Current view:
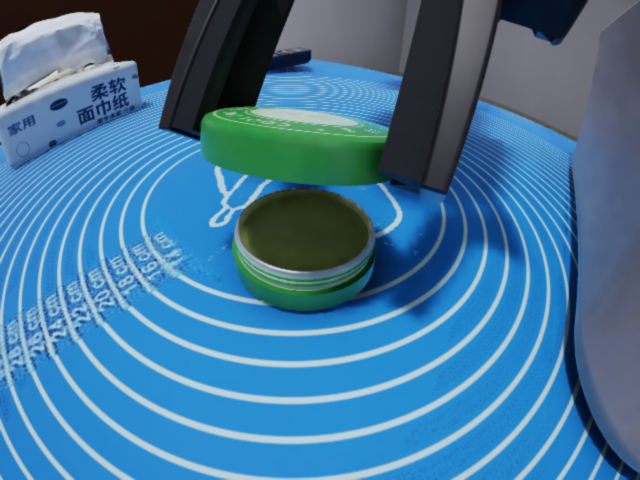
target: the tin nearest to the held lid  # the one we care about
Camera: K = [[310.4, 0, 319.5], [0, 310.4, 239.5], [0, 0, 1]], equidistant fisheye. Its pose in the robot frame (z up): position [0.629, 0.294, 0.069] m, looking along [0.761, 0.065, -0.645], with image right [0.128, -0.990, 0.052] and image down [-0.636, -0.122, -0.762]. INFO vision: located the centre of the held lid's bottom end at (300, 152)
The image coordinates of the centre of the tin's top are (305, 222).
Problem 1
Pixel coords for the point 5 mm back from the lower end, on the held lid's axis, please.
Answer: (302, 132)

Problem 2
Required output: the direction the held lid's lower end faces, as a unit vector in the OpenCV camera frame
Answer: [-0.13, 0.87, 0.48]

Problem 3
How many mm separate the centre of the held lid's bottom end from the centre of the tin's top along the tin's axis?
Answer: 24.0 mm

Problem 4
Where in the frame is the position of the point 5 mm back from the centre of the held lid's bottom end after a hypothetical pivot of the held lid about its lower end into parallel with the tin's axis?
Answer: (300, 133)

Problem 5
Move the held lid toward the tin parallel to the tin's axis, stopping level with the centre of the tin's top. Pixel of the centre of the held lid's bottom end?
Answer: (298, 232)

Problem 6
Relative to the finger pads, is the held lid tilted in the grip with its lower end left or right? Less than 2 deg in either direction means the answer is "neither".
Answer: neither

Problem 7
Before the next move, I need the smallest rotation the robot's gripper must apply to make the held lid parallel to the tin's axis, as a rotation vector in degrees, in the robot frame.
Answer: [-3, -12, 0]

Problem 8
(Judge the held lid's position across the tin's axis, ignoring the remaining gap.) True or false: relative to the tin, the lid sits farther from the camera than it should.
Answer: False

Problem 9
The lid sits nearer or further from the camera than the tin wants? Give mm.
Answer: Nearer, 4.3 mm.

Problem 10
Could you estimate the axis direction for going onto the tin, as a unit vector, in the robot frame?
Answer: [0.00, 0.00, -1.00]

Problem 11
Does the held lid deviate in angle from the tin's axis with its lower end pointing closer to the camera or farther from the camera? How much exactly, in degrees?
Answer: Closer, 11.1 deg

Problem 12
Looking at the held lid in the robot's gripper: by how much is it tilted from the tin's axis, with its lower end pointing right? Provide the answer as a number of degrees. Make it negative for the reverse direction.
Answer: -5.2

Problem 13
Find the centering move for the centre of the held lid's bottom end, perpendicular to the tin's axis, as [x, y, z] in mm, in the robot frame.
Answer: [4.6, -1.0, 0.0]

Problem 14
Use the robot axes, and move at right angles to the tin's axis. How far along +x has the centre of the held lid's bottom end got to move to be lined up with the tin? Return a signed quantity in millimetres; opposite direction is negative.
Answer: 4.6

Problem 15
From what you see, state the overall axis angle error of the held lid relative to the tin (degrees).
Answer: 12.2 deg
